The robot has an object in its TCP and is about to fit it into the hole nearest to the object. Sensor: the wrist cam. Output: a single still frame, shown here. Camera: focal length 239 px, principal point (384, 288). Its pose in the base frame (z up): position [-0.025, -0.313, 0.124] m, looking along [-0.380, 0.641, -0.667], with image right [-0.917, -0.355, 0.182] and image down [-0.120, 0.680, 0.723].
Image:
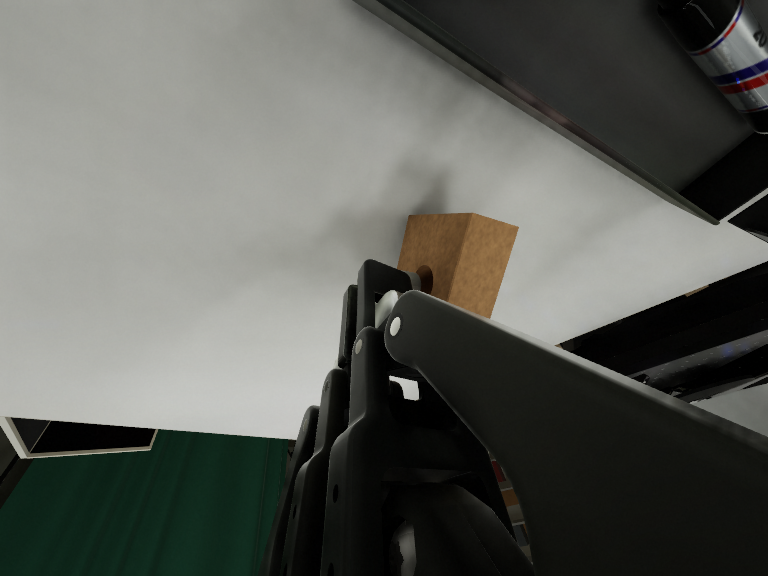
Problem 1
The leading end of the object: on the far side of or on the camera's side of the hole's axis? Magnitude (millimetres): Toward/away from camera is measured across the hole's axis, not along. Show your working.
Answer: Leading end at (411, 286), hole at (421, 284)
Gap along the axis ≈ 3.7 mm
Pushed straight in, it lands at (417, 287)
Its miss has a component of 3.5 px away from the camera
Scale that way ≈ 1.02 px/mm
Offset = 3.5 / 1.02 = 3.4 mm
=> Far side, 3.4 mm

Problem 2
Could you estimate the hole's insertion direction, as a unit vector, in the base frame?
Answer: [-1.00, 0.00, 0.00]

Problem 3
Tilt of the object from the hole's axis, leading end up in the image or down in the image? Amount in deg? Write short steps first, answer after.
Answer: Leading end at (411, 286)
10 mm back along its center line: (396, 284)
If it were straight, that would be at (393, 283)
The difference has a component of 0.1 px down in the image
At about 2.05 px/mm, that's 0.1 / 2.05 = 0.0 mm
Its back end leans asin(0.0 / 10) = 0° that way
=> 0°

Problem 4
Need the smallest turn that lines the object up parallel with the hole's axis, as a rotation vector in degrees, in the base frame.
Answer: [0, 10, 8]

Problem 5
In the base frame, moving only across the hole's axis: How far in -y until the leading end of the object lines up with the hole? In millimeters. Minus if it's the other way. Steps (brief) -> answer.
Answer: Move down in the image ≈ -1.8 mm, along [0.00, 0.74, 0.67]
Move away from the camera ≈ -3.4 mm, along [0.00, 0.67, -0.74]
y: -1.8 × 0.74 + -3.4 × 0.67 = -3.6 mm
=> 3.6

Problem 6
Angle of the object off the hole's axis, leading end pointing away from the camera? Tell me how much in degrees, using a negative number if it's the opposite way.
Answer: 13

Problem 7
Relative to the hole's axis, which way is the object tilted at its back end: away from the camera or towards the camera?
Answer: Towards
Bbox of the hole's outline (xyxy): [412, 264, 433, 303]
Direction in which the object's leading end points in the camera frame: [0.82, 0.09, 0.57]
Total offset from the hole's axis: 3.8 mm
